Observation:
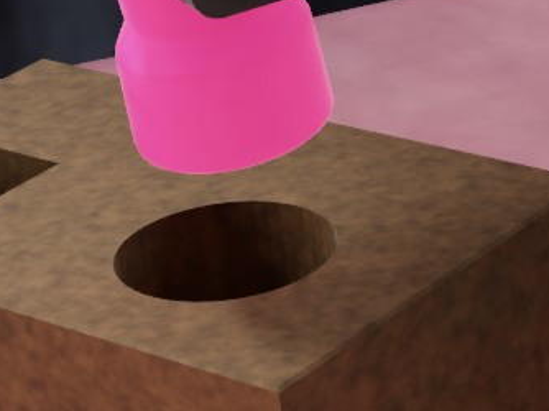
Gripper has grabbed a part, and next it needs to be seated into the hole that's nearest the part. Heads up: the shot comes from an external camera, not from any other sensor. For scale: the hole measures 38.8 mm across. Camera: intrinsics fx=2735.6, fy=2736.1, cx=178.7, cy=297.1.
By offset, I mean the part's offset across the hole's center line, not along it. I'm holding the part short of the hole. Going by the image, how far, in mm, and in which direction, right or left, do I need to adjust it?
5 mm, left
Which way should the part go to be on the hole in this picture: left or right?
left
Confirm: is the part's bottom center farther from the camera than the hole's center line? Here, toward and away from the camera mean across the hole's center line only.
No
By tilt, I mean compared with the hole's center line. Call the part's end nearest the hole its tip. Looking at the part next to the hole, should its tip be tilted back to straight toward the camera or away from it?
Its tip should be tilted back toward the camera.
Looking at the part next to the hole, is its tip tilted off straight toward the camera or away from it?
Its tip is tilted off away from the camera.
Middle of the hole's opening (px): (224, 249)
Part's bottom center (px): (236, 130)
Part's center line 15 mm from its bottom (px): (216, 47)
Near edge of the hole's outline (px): (231, 299)
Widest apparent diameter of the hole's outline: 226 px
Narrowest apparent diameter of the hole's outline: 97 px
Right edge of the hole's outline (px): (337, 234)
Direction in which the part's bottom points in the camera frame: [0.22, 0.86, 0.47]
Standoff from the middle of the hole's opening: 28 mm
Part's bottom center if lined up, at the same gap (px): (204, 99)
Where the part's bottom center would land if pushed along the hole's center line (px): (256, 284)
